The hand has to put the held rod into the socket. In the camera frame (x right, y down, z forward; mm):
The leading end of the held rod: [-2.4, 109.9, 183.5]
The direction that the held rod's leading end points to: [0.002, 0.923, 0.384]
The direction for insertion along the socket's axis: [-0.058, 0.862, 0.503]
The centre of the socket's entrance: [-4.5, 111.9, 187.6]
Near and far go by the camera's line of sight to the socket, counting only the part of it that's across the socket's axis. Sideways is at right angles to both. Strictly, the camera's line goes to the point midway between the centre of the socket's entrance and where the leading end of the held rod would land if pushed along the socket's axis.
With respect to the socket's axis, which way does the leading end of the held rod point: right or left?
right
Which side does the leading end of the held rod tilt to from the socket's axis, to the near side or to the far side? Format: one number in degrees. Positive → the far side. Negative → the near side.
-7.4
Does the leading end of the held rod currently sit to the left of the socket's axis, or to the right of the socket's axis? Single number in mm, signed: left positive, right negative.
-2.1
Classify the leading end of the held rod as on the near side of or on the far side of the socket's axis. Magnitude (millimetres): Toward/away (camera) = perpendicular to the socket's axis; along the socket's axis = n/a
near side, 2.4 mm
